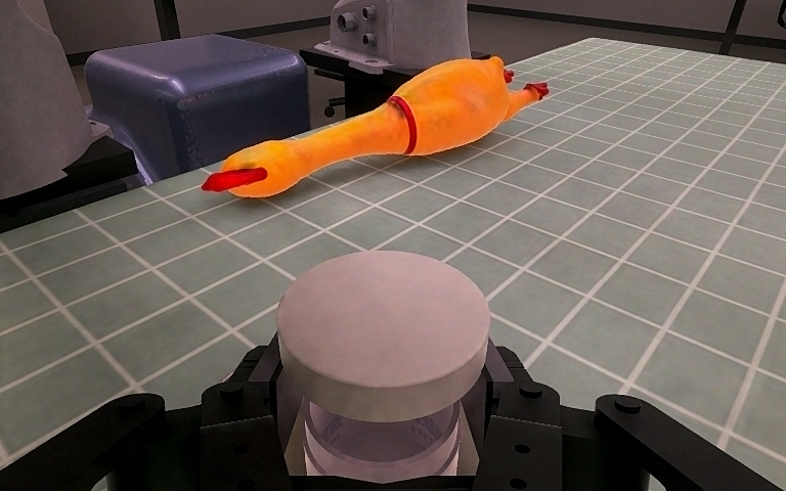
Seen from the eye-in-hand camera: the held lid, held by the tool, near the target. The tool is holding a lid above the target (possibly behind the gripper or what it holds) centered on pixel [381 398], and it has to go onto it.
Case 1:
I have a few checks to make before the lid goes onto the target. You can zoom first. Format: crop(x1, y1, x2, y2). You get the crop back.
crop(220, 161, 550, 491)
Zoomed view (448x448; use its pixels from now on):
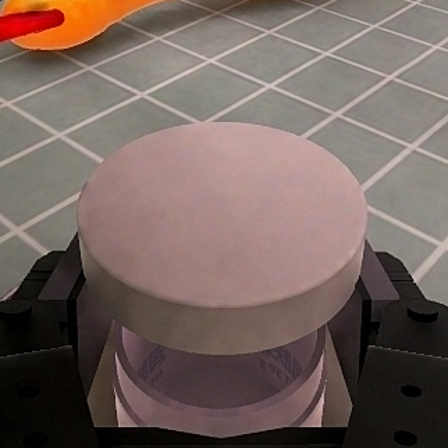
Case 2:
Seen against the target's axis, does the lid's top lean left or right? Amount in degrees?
0°
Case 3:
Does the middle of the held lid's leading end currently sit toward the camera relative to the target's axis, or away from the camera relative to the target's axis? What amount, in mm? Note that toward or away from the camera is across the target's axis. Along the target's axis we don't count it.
Toward, 3.2 mm
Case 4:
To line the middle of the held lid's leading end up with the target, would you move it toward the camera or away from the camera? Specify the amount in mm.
Away, 3.2 mm
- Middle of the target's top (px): (220, 322)
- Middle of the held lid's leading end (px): (222, 243)
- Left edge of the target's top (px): (113, 321)
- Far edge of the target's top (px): (221, 249)
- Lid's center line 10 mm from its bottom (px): (222, 202)
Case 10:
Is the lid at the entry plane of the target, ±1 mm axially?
No
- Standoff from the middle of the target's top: 25.3 mm
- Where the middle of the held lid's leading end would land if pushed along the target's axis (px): (221, 334)
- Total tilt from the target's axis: 0°
